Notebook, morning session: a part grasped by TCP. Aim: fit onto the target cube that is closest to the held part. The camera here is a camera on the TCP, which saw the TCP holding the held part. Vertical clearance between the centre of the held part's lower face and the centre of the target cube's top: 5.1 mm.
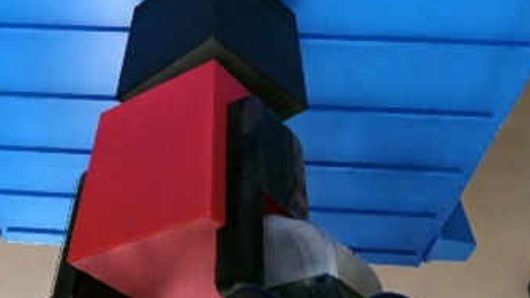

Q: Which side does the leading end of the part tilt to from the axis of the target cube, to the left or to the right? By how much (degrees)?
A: 0°
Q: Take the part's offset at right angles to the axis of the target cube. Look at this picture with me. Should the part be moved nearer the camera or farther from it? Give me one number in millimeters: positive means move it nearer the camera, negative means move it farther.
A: +1.6 mm
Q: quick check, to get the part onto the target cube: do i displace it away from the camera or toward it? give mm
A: toward the camera, 1.6 mm
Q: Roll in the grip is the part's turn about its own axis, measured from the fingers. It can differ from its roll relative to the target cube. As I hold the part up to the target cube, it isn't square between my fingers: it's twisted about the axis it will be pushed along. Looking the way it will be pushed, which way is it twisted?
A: Clockwise
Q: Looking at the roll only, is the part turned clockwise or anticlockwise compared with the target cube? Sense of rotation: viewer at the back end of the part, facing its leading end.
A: Clockwise
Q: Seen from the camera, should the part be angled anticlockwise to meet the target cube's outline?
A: Yes
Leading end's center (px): (199, 125)
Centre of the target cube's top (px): (210, 104)
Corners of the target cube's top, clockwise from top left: (112, 100), (212, 34), (310, 109), (209, 160)
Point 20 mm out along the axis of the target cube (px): (208, 177)
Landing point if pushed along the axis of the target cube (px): (200, 108)
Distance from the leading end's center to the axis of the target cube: 3.1 mm
